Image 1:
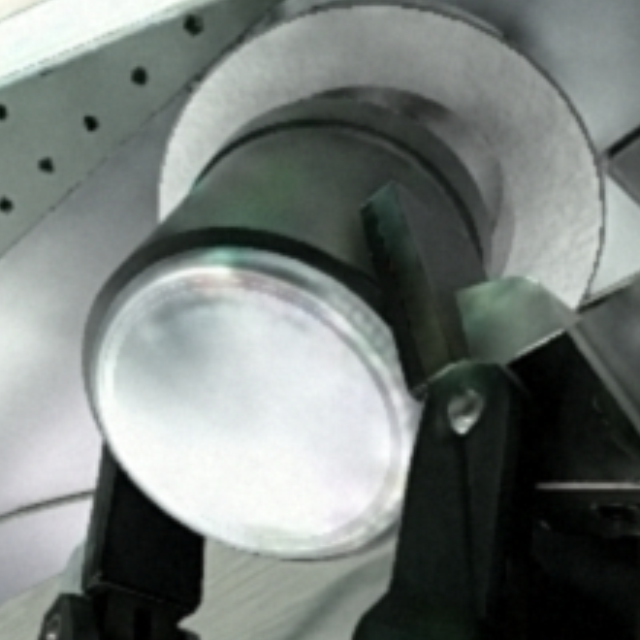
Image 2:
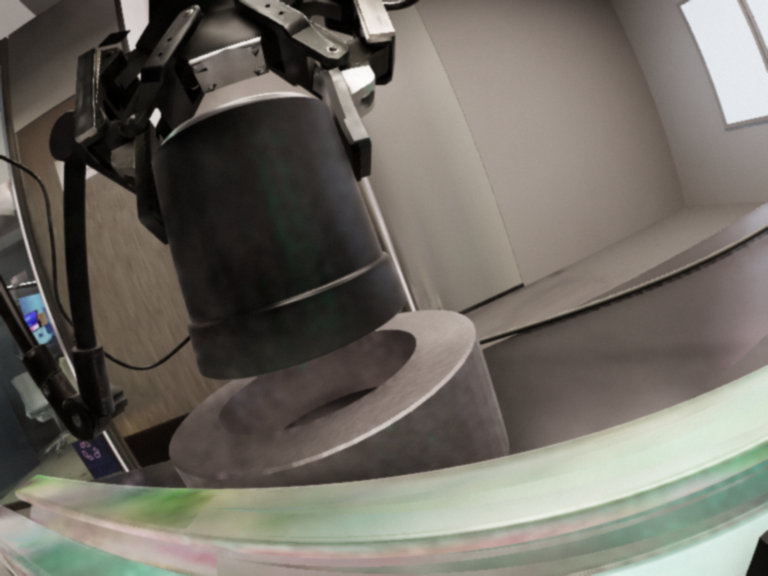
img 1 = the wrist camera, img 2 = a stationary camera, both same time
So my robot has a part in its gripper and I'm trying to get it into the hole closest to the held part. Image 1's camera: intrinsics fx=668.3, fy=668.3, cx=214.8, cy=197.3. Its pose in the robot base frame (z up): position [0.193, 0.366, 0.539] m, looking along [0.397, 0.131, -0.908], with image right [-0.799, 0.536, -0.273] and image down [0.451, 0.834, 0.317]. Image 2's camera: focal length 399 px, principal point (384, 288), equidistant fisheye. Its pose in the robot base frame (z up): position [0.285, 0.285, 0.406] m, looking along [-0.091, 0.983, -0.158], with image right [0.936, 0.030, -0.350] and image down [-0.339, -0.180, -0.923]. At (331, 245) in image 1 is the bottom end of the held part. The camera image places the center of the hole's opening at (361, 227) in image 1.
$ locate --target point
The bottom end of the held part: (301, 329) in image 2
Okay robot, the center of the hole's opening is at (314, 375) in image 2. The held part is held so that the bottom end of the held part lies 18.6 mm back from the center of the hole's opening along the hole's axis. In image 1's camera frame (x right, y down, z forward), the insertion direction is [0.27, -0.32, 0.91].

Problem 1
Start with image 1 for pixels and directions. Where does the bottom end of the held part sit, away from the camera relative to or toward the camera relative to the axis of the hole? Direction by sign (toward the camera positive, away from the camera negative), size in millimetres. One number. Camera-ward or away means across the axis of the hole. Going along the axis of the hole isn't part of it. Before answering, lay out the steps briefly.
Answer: Image 1: leading end at (331, 245), hole at (361, 227)
Image 2: leading end at (301, 329), hole at (314, 375)
Let g be the gap along the axis, d the offset away from image 1's camera, and s the offset to the right in image 1
s ≈ -6.2 mm
In image 1 it looks 5.9 mm out along the axis: 0.37 g + 0.93 d + 0.04 s = 5.9
In image 2 it looks 16.1 mm out along the axis: 0.96 g + 0.13 d + 0.26 s = 16.1
Solving: g = 18.6 mm, d = -0.8 mm
So: +0.8
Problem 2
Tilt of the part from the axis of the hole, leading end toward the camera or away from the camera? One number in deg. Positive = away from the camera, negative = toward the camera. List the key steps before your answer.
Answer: Leading end at (331, 245)
50 mm back along its center line: (281, 347)
If it were straight, that would be at (300, 349)
The difference has a component of 3.6 px away from the camera
At about 4.65 px/mm, that's 3.6 / 4.65 = 0.8 mm
Its tail end leans asin(0.8 / 50) = 1° that way, so its leading end points toward the camera
So: -1
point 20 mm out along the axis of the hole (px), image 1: (355, 256)
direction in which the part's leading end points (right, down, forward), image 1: [0.34, -0.31, 0.89]
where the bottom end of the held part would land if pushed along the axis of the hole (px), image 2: (322, 377)
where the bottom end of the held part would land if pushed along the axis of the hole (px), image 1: (339, 219)
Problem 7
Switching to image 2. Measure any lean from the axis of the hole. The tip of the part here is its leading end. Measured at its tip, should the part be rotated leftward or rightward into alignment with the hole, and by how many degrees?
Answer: Rightward, 3°
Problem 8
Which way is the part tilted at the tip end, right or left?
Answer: Left
